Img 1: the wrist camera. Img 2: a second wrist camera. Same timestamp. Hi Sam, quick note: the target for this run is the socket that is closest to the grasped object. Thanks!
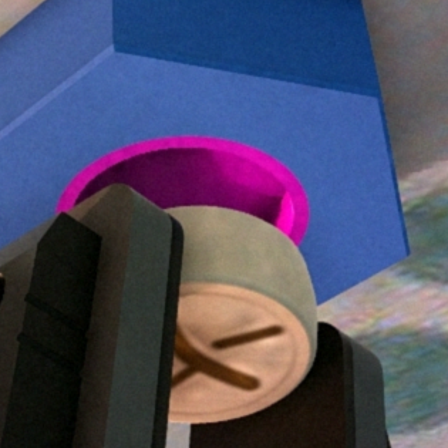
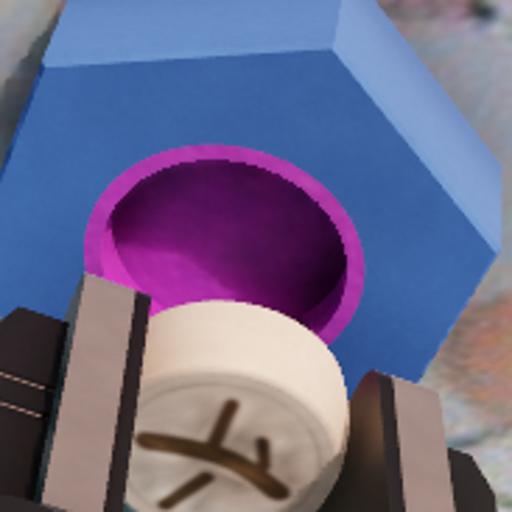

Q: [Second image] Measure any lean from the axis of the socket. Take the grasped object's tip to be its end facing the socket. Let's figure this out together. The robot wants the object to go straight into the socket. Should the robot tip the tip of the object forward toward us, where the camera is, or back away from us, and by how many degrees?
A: Back away from us, 3 degrees.
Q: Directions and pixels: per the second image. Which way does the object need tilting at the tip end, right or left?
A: Right
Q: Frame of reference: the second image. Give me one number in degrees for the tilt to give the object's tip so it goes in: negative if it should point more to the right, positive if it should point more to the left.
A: -3°
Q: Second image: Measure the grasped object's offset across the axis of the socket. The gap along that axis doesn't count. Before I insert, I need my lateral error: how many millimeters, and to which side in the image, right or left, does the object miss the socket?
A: 2.9 mm, right
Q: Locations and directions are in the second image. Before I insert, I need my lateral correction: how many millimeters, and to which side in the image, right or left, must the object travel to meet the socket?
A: 2.9 mm, left
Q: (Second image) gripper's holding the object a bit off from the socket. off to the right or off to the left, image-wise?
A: to the right
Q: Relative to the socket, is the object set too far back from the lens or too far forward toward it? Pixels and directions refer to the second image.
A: Too far back from the lens, 5.5 mm.
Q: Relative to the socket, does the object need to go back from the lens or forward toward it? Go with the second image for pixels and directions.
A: Forward toward the lens, 5.5 mm.
